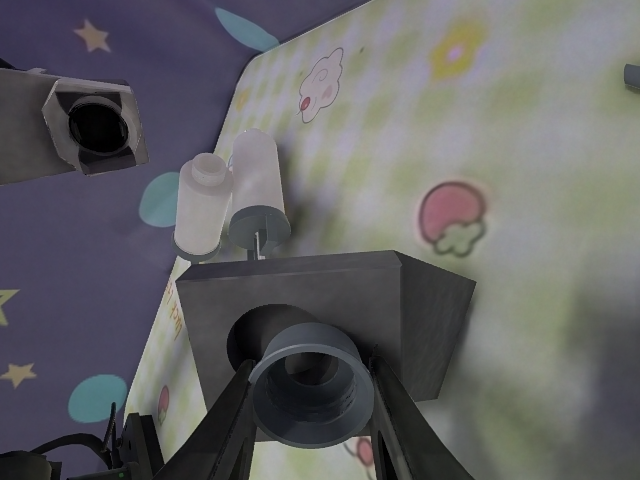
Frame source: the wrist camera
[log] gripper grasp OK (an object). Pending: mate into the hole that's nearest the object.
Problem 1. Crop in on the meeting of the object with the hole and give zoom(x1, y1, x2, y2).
zoom(130, 210, 400, 480)
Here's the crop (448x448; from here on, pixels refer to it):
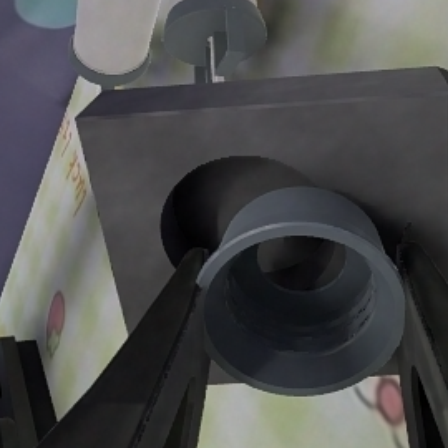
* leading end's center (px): (301, 253)
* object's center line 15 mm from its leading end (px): (299, 315)
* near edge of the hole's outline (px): (256, 156)
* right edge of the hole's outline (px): (335, 244)
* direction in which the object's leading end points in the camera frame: [0.00, -0.30, 0.95]
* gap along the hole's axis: 1.3 mm
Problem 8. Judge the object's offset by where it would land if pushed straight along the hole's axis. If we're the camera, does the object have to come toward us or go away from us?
toward us
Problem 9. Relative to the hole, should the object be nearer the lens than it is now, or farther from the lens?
Nearer
